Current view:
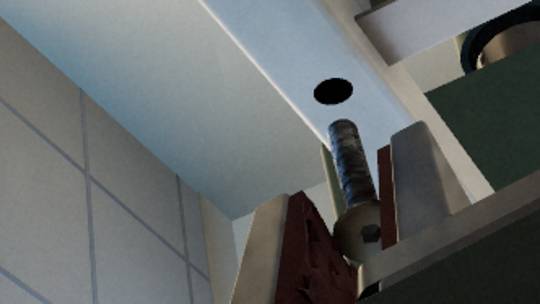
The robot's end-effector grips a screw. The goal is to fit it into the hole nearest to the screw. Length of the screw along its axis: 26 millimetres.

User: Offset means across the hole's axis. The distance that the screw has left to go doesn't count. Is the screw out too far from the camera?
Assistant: No
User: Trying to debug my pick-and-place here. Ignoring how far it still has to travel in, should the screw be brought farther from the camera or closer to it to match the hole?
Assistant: Farther
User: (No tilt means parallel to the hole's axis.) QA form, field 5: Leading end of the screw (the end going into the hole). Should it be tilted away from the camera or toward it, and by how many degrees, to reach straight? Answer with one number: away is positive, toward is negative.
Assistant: -15.4°
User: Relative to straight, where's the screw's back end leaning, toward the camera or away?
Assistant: It's leaning toward the camera.
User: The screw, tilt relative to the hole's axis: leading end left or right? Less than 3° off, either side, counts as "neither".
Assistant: neither
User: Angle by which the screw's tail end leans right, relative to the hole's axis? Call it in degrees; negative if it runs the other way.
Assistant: 2.3
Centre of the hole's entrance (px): [333, 91]
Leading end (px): [341, 130]
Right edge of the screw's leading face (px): [356, 126]
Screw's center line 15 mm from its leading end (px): [357, 187]
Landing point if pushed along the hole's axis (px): [330, 75]
